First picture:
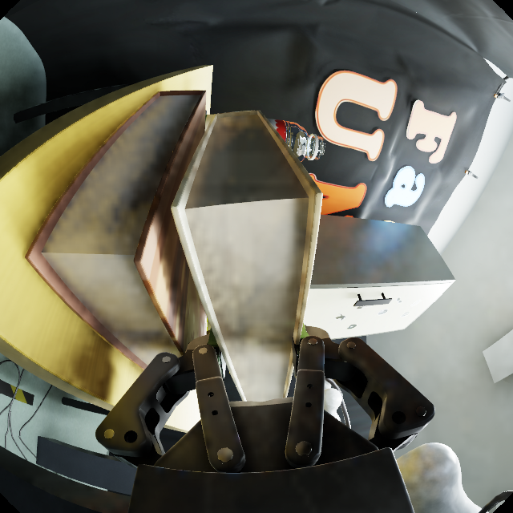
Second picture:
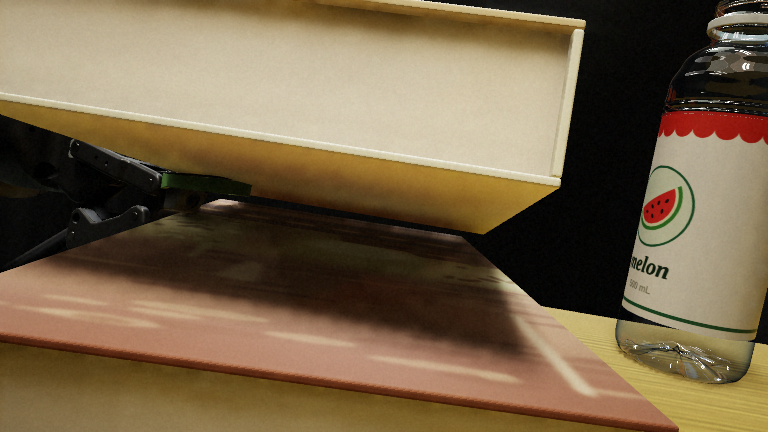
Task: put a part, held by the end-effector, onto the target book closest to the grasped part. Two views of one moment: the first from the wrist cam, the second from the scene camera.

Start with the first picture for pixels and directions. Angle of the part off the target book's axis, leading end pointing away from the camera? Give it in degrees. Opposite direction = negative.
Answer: 7
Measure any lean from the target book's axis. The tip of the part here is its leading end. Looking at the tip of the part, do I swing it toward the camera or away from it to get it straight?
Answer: Toward
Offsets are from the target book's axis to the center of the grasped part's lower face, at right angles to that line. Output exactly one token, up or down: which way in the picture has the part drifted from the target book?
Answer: down
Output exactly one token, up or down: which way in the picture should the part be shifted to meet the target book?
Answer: up
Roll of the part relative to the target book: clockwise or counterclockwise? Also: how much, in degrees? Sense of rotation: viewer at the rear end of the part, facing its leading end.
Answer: Clockwise, 10°
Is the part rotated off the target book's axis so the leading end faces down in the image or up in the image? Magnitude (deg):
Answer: Down, 6°
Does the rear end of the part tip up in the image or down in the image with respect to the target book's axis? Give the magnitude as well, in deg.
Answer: Up, 6°
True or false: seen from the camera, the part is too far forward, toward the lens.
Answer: True
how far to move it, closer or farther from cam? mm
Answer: farther, 12.0 mm
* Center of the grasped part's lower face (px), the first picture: [228, 280]
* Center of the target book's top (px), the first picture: [199, 276]
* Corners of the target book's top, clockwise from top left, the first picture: [206, 89], [208, 279], [206, 392], [140, 261]
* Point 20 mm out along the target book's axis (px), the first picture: [221, 277]
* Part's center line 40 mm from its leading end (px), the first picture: [275, 275]
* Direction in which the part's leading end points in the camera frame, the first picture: [-0.99, 0.10, -0.03]
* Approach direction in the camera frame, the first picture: [-0.99, -0.02, -0.15]
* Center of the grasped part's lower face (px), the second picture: [322, 192]
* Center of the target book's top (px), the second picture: [331, 253]
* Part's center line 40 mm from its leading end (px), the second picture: [337, 108]
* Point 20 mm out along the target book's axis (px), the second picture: [337, 210]
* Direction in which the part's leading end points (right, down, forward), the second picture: [-0.17, 0.98, -0.06]
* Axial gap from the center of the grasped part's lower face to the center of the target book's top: 26.0 mm
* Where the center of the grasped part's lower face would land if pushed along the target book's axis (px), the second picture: [314, 247]
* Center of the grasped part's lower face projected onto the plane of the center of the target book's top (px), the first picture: [197, 279]
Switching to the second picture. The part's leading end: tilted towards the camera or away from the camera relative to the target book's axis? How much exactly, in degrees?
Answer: Towards, 10°
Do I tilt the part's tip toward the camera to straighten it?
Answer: No.
